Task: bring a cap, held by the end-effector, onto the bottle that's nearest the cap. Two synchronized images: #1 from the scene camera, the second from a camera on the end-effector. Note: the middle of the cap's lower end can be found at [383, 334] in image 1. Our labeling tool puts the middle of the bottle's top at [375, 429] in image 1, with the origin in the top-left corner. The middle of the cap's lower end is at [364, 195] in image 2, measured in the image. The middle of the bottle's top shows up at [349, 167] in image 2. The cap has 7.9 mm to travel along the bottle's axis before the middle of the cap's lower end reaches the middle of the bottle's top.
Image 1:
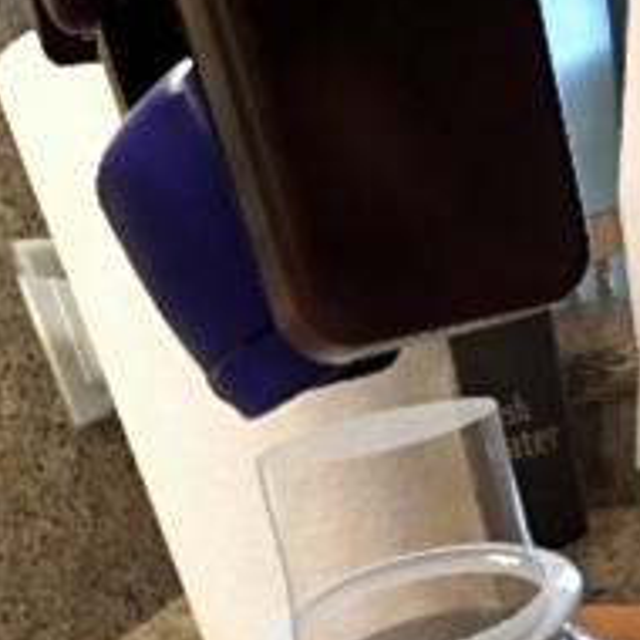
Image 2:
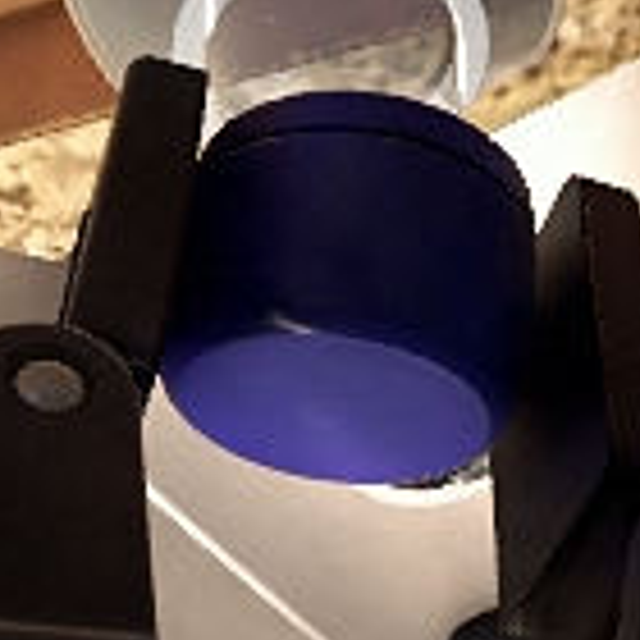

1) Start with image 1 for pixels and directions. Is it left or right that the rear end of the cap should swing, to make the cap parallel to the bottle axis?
Right
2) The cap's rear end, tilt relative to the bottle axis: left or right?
Left
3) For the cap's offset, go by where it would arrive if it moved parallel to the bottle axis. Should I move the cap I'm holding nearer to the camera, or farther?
I should move it nearer.
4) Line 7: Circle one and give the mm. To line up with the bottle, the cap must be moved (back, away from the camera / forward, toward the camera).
Forward, toward the camera, 1.5 mm
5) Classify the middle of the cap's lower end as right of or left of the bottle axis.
Right
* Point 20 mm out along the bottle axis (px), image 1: [316, 193]
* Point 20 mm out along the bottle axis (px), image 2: [372, 315]
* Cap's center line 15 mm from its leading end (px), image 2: [343, 340]
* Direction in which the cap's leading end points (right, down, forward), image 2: [0.15, -0.78, 0.61]
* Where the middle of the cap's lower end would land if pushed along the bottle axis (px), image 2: [355, 141]
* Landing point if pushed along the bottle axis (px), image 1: [403, 420]
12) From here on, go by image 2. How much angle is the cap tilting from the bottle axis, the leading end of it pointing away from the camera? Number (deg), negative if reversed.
-13
